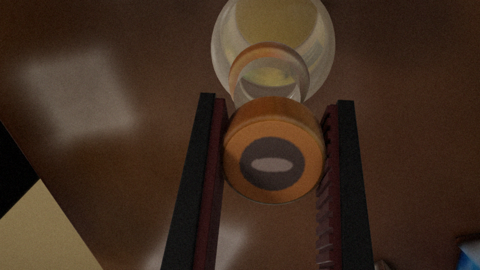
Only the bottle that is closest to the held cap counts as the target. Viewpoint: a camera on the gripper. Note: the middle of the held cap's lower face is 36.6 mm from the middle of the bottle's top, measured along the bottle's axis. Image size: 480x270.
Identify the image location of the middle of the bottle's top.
[267, 87]
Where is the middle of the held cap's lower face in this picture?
[272, 141]
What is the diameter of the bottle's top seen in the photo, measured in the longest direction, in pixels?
80 px
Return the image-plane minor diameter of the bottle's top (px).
73 px
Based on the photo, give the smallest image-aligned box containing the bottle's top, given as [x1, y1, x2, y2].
[228, 48, 307, 121]
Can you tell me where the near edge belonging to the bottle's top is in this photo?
[270, 47]
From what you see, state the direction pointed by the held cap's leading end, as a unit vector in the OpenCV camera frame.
[0.10, -0.49, 0.87]
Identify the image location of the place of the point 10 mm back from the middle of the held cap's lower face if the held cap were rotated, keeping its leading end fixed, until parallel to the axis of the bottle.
[271, 159]
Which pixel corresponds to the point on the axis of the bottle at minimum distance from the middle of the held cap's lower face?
[263, 132]
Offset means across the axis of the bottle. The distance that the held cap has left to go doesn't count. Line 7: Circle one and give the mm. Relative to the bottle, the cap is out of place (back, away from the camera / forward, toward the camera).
Back, away from the camera, 3.0 mm
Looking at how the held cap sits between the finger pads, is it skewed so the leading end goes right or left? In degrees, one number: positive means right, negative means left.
0
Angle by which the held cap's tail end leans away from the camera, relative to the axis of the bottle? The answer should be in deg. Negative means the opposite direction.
-2
